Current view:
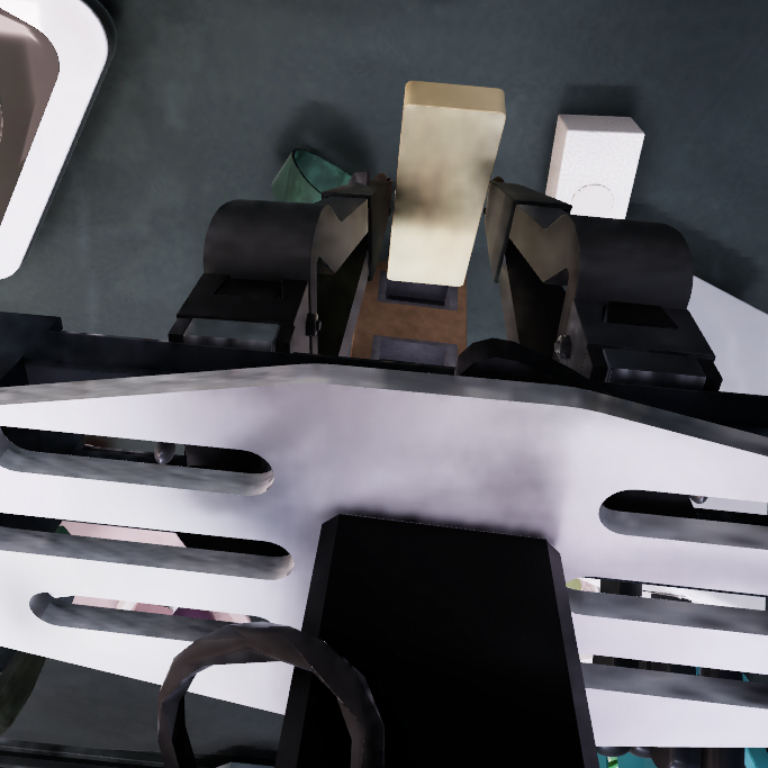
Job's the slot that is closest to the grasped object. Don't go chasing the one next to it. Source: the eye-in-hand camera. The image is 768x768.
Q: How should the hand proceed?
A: Shift the grasped object 3.1 mm right and 7.6 mm away from the camera. Then slide it straight in.
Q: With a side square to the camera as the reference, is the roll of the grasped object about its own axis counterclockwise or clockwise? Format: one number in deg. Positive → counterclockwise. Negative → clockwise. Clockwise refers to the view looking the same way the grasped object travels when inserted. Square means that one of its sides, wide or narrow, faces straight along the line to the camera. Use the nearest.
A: 6
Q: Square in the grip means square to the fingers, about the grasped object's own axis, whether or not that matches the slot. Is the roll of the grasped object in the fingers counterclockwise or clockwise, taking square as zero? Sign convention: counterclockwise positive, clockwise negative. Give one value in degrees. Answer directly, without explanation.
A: 1
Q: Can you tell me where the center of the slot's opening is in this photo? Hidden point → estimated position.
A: (414,357)
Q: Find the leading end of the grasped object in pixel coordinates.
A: (425,271)
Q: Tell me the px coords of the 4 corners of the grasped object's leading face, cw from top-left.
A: (389,256), (462,263), (462,287), (386,280)
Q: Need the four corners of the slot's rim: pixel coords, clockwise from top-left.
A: (381,339), (448,347), (448,377), (378,369)
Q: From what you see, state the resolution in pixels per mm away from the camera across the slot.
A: 2.1
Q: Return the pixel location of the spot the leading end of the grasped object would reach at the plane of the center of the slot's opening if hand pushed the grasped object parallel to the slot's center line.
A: (403,372)
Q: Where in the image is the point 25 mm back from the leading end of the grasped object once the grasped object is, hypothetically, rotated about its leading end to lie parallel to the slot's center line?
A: (435,224)
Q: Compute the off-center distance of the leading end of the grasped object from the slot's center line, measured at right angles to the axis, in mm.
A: 8.2
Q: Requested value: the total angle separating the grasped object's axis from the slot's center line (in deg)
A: 1
